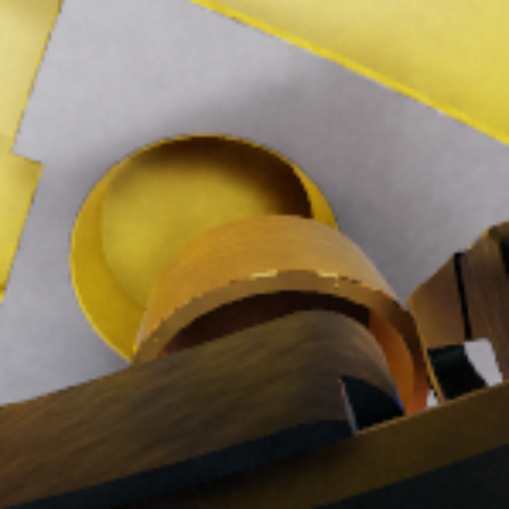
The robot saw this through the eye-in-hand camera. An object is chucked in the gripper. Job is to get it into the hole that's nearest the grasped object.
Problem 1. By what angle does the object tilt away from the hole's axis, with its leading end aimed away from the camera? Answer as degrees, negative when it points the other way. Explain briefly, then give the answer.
Leading end at [265, 316]
10 mm back along its center line: [270, 346]
If it were straight, that would be at [268, 340]
The difference has a component of 6.6 px away from the camera
At about 4.27 px/mm, that's 6.6 / 4.27 = 1.5 mm
Its back end leans asin(1.5 / 10) = 9° that way, so its leading end points towards the camera
Final answer: -9

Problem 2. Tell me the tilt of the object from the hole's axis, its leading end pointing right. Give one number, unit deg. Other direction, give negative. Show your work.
Leading end at [265, 316]
10 mm back along its center line: [270, 346]
If it were straight, that would be at [268, 340]
The difference has a component of 2.3 px right
At about 4.98 px/mm, that's 2.3 / 4.98 = 0.5 mm
Its back end leans asin(0.5 / 10) = 3° that way, so its leading end points left
Final answer: -3

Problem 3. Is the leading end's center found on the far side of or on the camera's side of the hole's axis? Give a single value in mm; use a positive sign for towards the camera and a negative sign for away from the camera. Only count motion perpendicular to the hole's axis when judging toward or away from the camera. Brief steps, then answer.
Leading end at [265, 316], hole at [206, 269]
Gap along the axis ≈ 6.2 mm
Pushed straight in, it lands at [263, 303]
Its miss has a component of 36.9 px away from the camera
Scale that way ≈ 4.14 px/mm
Offset = 36.9 / 4.14 = 8.9 mm
Final answer: -8.9

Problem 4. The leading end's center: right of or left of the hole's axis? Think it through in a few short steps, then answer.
Leading end at [265, 316], hole at [206, 269]
Gap along the axis ≈ 6.2 mm
Pushed straight in, it lands at [263, 303]
Its miss has a component of 55.8 px right
Scale that way ≈ 4.61 px/mm
Offset = 55.8 / 4.61 = 12.1 mm
Final answer: Right
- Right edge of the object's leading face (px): [381, 307]
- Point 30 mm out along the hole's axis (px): [203, 340]
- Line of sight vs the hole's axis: 25°
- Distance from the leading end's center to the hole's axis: 15.0 mm
